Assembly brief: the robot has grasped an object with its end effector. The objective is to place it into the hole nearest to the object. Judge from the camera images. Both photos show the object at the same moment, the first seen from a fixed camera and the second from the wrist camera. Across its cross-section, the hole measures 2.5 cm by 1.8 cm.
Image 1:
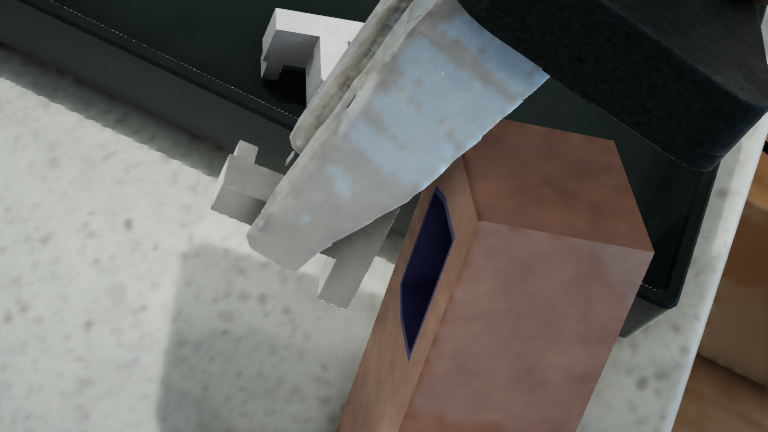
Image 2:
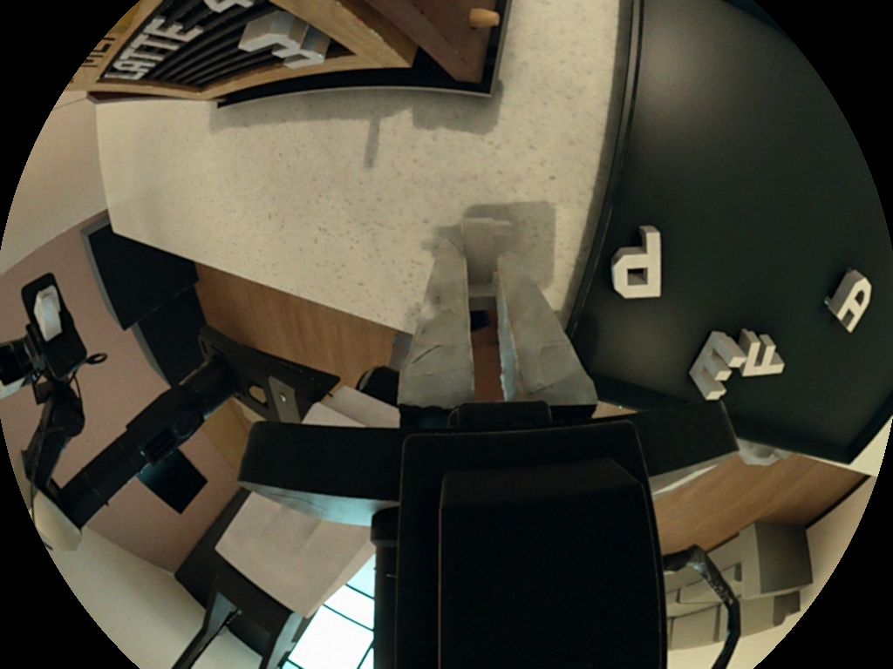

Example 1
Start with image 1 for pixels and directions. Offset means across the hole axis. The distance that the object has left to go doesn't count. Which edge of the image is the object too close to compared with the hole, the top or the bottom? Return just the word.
top
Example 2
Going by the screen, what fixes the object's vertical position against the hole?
Bring it lower
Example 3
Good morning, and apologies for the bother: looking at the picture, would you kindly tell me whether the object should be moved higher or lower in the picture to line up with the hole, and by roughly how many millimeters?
Lower, by 4.2 mm
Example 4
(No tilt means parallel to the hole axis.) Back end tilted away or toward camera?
away
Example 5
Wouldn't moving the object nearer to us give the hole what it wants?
Yes
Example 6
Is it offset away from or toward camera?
Away
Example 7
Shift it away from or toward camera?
Toward
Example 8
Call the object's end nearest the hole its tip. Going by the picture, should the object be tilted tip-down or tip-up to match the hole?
tip-up
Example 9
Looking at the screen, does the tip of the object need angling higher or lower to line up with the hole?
Higher
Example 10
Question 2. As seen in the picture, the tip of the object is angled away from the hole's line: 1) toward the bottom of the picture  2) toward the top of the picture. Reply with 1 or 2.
1
